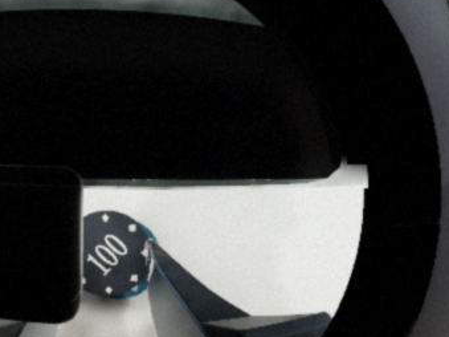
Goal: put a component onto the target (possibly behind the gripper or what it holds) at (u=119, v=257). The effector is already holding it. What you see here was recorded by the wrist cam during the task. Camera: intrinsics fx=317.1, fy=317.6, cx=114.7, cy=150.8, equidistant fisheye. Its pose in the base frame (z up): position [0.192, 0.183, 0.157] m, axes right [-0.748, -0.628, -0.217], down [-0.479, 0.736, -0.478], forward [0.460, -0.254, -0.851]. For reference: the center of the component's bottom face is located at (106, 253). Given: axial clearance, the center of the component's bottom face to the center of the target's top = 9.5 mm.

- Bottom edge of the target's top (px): (119, 299)
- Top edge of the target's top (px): (119, 218)
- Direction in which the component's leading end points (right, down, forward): [-0.06, 0.10, 0.99]
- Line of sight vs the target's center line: 15.5°
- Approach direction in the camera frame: [0.22, 0.48, 0.85]
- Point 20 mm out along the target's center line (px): (109, 249)
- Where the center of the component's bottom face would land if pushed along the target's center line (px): (111, 257)
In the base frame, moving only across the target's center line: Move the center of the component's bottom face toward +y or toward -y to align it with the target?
-y
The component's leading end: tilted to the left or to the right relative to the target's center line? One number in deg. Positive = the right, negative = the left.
-14.8
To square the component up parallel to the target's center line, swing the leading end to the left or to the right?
Right
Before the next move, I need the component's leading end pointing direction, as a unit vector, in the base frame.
[0.45, -0.14, -0.88]
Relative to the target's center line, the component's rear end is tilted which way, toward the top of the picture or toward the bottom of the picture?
Down
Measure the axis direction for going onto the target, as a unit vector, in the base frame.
[0.00, 0.00, -1.00]
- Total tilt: 28.4°
